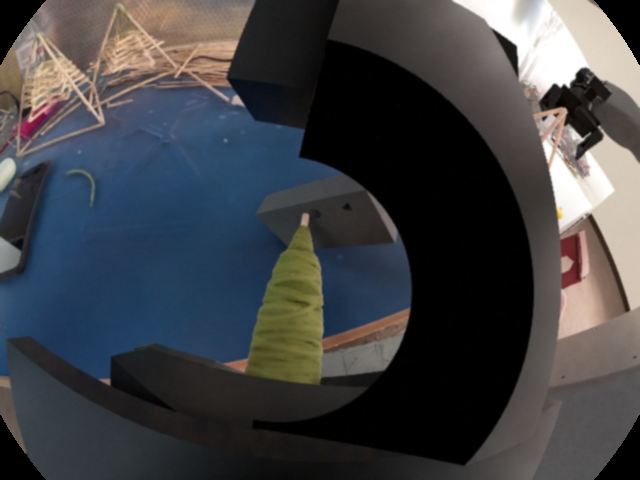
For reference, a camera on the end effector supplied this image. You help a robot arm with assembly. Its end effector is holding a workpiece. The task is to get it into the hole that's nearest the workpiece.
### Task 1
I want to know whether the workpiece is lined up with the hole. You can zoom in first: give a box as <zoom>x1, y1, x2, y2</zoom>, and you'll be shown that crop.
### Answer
<zoom>250, 180, 350, 280</zoom>
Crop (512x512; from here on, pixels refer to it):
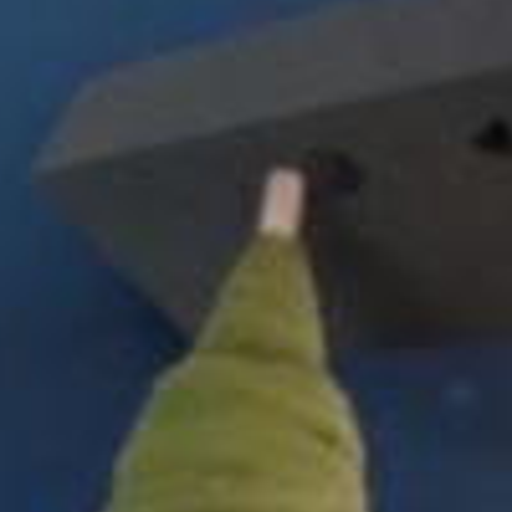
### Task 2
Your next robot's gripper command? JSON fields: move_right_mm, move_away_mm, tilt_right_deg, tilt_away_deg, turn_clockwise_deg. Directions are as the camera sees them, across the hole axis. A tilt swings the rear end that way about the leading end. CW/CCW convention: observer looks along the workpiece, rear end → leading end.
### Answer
{"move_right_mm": 4.6, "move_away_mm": -3.5, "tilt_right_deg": -13, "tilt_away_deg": 2, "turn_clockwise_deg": 0}
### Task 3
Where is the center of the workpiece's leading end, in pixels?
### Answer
[286, 177]
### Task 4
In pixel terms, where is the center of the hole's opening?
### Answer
[330, 171]
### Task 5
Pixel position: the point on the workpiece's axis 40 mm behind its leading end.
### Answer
[241, 476]
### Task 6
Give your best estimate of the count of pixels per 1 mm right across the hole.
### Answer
8.2
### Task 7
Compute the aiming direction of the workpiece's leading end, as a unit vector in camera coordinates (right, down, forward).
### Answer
[0.09, -0.85, 0.51]
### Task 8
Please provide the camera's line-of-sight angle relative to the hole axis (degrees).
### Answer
53°
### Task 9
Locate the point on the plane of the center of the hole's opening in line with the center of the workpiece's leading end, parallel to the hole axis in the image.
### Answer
[289, 171]
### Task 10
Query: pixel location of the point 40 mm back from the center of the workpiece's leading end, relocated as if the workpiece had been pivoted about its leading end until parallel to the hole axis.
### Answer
[162, 455]
